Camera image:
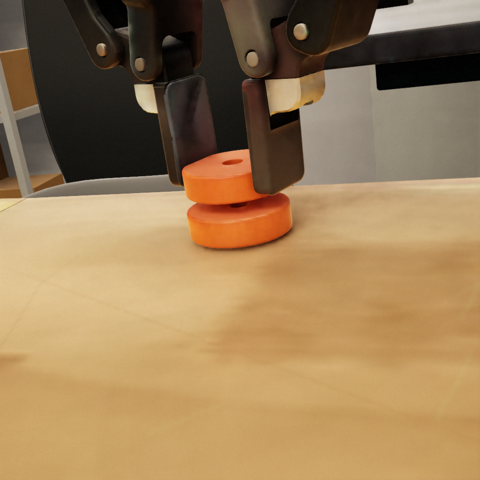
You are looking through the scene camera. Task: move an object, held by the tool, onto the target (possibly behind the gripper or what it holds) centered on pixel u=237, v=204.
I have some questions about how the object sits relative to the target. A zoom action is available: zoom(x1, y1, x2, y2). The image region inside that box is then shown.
zoom(130, 130, 340, 340)
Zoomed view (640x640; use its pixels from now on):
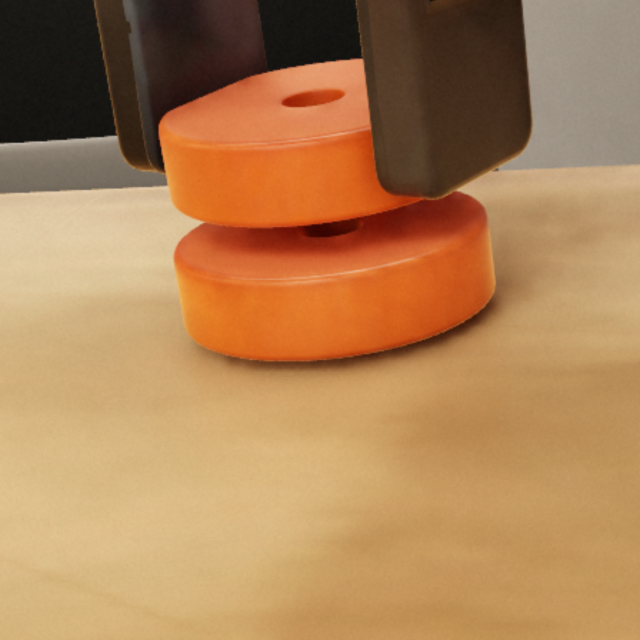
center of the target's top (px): [329, 227]
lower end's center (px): [327, 180]
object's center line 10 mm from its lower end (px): [314, 98]
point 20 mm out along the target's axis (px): [305, 58]
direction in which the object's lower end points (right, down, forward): [0.14, 0.93, 0.35]
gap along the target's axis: 4 mm
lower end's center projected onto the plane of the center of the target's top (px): [331, 216]
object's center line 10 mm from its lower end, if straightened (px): [315, 98]
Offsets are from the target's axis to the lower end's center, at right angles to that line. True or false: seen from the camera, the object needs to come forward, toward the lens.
True
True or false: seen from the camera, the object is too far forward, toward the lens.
False
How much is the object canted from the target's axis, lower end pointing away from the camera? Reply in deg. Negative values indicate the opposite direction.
+1
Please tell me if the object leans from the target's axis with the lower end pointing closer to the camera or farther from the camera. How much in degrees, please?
farther, 1 deg
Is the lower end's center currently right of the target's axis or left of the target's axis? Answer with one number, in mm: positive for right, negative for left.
0
